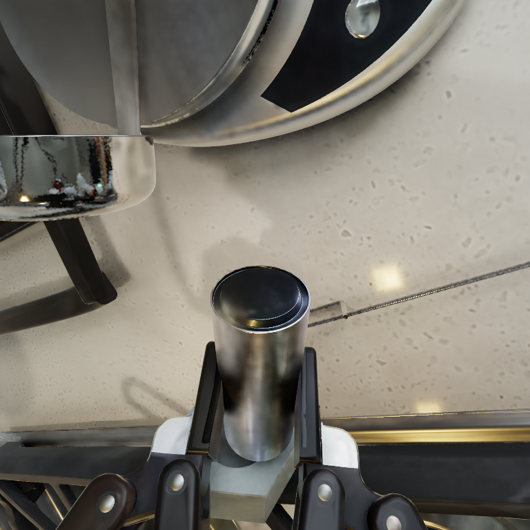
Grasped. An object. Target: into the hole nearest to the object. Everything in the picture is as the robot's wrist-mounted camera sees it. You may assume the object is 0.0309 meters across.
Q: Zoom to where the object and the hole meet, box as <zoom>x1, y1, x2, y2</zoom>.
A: <zoom>60, 210, 370, 520</zoom>
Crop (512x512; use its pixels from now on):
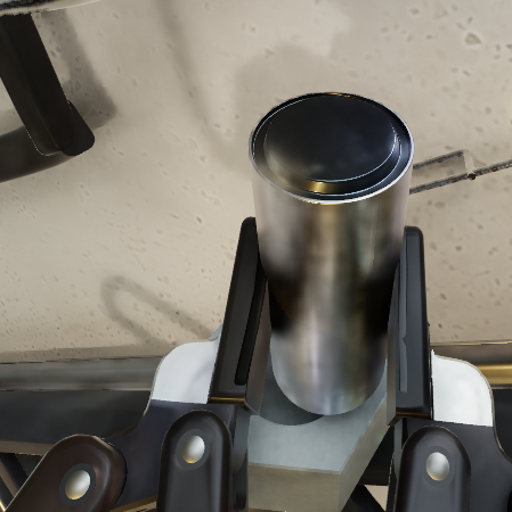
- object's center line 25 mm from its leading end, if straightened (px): (329, 301)
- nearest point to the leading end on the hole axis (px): (294, 353)
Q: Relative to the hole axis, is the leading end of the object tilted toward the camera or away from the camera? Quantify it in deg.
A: 0.7° away
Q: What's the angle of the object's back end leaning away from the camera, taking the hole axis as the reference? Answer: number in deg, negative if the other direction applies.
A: -0.7
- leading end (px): (328, 354)
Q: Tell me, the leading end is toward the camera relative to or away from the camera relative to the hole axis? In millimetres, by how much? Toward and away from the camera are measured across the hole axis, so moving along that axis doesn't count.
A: 0.8 mm toward
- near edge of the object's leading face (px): (331, 415)
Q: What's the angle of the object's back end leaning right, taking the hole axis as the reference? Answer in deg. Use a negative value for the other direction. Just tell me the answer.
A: 0.0
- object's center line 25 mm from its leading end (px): (329, 302)
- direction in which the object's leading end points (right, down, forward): [-0.02, 0.80, 0.60]
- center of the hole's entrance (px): (294, 363)
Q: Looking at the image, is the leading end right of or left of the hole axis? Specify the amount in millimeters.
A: 9.4 mm right
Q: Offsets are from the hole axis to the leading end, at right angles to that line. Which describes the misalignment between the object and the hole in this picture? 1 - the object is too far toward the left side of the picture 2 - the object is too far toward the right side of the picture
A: 2
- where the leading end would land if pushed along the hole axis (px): (328, 364)
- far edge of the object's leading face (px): (326, 303)
